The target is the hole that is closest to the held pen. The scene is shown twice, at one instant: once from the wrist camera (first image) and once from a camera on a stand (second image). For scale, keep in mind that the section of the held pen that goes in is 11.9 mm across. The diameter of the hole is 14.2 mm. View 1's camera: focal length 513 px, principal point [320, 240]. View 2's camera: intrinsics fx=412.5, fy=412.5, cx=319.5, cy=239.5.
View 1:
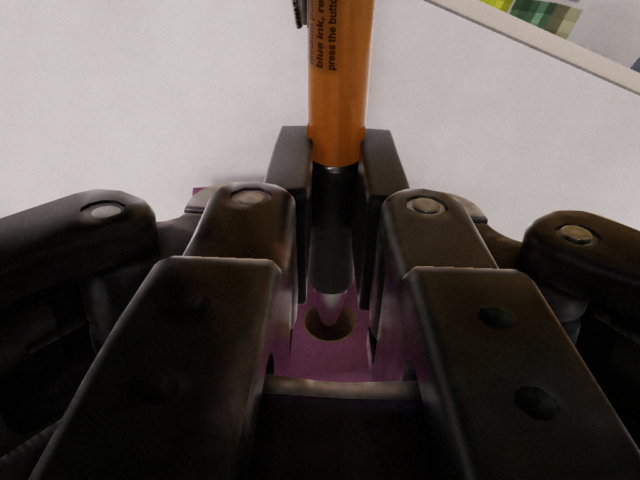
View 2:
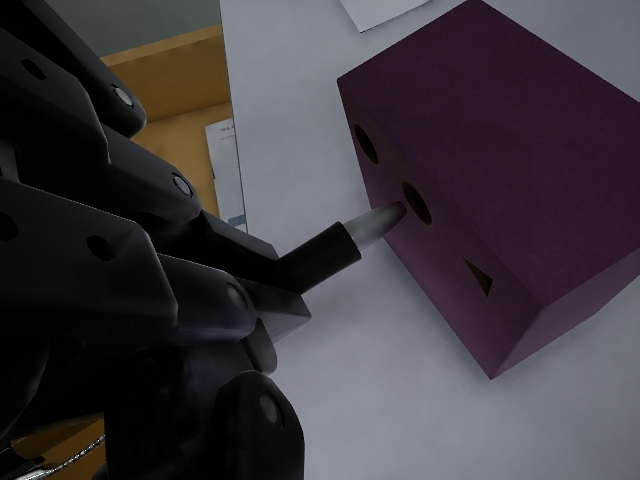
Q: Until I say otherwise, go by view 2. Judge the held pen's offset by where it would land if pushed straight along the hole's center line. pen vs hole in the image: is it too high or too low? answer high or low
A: high

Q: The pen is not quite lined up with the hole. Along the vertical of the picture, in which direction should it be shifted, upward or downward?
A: Downward

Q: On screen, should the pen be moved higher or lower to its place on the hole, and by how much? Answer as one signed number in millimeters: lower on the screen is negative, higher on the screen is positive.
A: -1.0 mm

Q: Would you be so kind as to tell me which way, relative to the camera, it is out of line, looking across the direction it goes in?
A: Toward the camera
